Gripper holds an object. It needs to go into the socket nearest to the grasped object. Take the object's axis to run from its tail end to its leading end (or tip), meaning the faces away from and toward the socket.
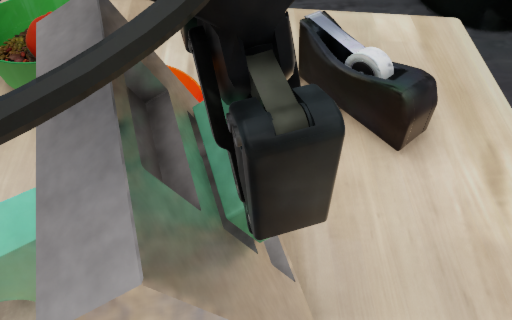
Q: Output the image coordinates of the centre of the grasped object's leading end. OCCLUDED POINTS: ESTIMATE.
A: (224, 173)
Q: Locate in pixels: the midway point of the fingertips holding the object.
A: (248, 172)
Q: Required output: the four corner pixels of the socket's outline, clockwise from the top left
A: (186, 109), (221, 146), (258, 254), (222, 227)
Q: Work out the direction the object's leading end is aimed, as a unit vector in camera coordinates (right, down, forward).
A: [-0.86, 0.48, 0.18]
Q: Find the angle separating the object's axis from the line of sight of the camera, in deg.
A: 75.0°
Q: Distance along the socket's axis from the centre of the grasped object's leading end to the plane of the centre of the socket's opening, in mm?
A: 1.8 mm
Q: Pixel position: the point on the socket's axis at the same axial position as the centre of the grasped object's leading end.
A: (224, 178)
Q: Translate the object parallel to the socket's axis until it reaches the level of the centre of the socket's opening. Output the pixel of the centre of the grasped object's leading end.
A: (221, 175)
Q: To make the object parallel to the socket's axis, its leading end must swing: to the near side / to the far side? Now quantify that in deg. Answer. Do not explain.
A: near side, 1.4°
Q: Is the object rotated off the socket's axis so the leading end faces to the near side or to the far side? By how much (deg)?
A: far side, 1.4°
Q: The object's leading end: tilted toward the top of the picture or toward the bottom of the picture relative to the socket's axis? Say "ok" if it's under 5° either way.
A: ok
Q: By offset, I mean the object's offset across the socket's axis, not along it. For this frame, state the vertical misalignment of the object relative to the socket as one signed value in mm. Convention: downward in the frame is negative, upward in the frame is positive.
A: +2.2 mm
